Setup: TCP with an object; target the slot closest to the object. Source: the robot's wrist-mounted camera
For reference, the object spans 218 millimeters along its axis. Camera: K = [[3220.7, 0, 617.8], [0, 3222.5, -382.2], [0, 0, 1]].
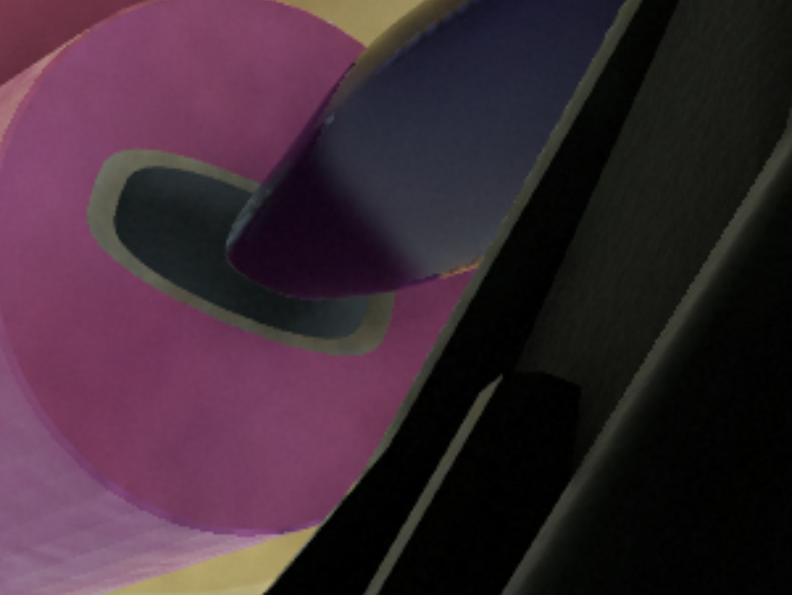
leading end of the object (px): (268, 267)
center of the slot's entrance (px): (245, 253)
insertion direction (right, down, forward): [-0.53, 0.36, 0.77]
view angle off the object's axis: 25 deg
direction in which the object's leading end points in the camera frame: [-0.46, 0.39, 0.80]
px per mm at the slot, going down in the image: 15.0
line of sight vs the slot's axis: 29 deg
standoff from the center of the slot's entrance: 6.8 mm
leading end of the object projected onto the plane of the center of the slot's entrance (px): (223, 288)

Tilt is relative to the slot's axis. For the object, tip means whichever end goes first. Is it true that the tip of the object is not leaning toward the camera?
Yes

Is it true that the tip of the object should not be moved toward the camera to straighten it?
No

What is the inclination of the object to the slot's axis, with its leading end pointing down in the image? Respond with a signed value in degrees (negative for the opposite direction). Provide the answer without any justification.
3

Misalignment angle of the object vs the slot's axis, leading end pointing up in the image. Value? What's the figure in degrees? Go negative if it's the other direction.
-3

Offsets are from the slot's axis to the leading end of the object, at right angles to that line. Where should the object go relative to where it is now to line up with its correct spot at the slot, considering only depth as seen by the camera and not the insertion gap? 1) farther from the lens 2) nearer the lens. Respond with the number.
1

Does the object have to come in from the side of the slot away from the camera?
No
